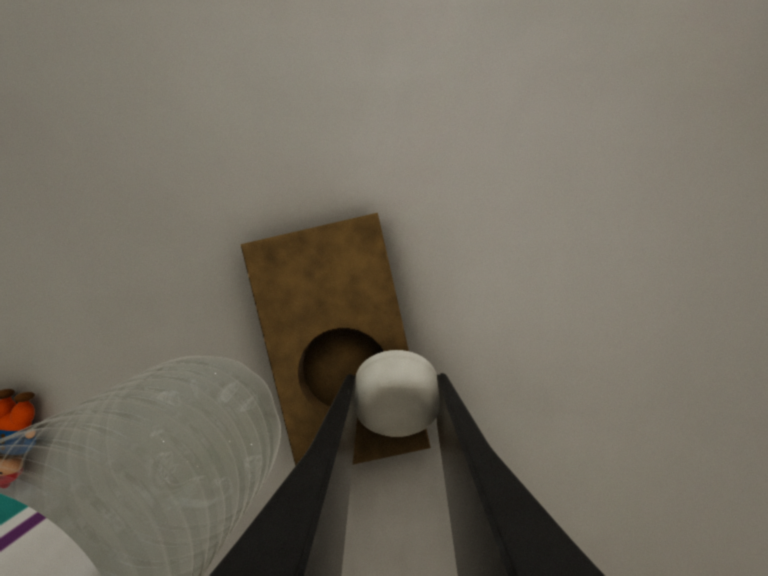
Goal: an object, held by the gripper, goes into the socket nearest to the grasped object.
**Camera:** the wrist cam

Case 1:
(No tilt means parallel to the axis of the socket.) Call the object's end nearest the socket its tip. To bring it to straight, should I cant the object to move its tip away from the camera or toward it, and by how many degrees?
Tip away from the camera, 26°
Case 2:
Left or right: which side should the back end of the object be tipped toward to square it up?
Left
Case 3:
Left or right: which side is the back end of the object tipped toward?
Right
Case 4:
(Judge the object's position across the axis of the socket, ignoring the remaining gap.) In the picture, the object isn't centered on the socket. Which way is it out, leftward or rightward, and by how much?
Rightward, 19.0 mm
